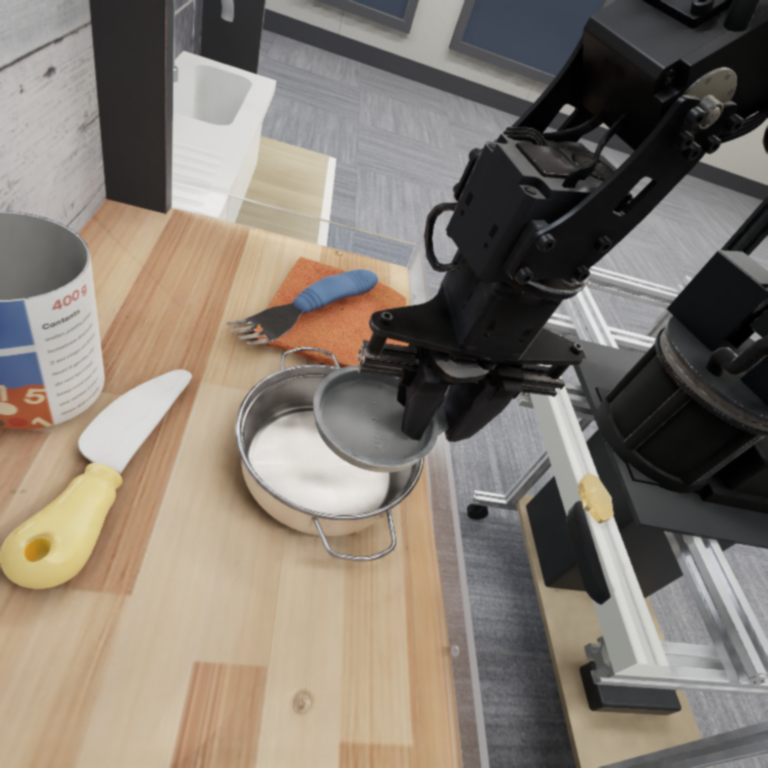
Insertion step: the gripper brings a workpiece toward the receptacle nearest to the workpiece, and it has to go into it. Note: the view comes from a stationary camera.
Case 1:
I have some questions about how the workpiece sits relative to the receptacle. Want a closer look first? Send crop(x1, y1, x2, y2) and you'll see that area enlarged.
crop(150, 230, 560, 640)
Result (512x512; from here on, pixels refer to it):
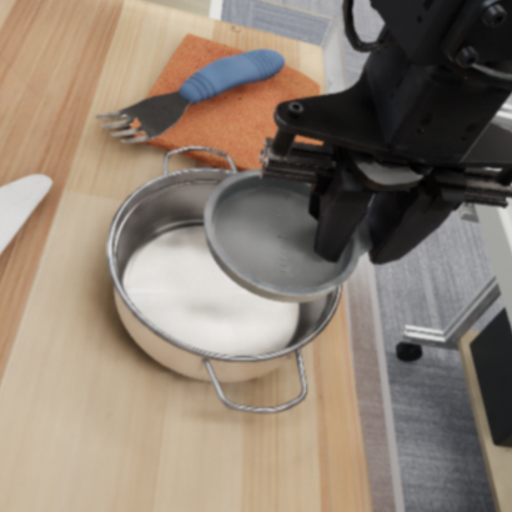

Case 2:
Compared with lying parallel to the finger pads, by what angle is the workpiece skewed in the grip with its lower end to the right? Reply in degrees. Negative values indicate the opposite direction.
0

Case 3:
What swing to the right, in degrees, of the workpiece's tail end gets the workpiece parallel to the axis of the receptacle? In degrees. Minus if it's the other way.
0

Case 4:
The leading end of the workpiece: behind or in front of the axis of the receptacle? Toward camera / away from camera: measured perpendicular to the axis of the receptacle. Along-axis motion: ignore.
Behind

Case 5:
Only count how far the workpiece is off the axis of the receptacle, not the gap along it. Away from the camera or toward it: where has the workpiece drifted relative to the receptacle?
Away from it

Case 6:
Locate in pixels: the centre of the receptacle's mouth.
[230, 252]

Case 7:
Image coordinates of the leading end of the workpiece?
[279, 239]

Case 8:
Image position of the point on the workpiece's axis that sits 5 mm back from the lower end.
[282, 231]

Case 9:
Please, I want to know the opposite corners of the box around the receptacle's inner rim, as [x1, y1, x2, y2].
[113, 170, 337, 354]

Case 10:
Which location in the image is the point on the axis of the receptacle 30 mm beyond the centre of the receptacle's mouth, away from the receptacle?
[248, 203]

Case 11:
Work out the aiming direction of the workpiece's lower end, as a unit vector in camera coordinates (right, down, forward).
[-0.29, 0.67, 0.68]

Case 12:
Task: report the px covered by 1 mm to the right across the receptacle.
2.5

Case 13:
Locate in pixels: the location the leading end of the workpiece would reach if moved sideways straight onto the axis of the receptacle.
[236, 235]

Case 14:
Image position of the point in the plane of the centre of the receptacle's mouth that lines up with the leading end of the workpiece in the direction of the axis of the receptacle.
[271, 256]
